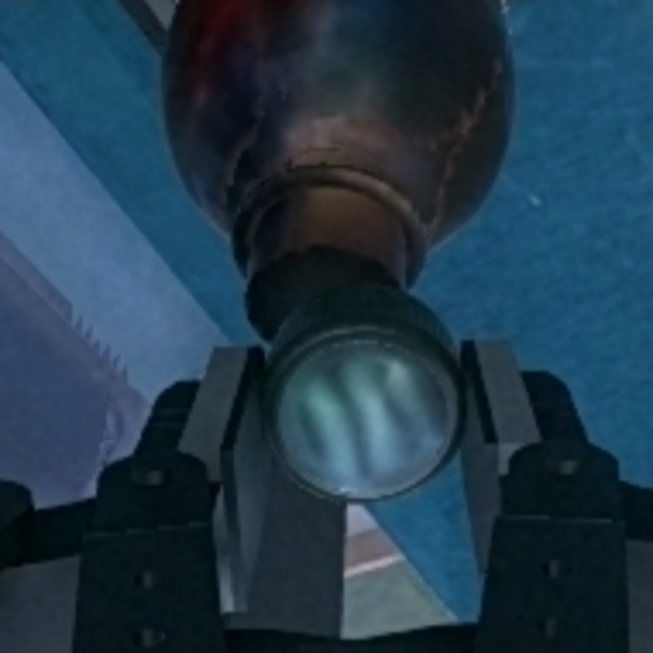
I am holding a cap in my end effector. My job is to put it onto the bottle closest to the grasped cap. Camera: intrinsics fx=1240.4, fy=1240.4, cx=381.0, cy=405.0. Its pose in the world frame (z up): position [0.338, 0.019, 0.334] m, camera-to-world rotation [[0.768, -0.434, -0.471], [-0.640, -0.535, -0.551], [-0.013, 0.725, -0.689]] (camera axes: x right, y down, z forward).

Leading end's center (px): (363, 372)
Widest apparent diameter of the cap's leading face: 192 px
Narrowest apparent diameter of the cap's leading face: 175 px
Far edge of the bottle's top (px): (323, 364)
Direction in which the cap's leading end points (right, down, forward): [-0.01, -0.43, 0.90]

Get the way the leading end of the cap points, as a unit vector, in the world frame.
[-0.25, -0.26, -0.93]

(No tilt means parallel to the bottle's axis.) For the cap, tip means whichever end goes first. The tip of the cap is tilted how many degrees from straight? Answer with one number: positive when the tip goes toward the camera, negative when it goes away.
-21°

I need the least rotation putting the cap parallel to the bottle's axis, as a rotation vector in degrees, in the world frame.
[15, -14, 0]
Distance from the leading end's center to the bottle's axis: 6 mm
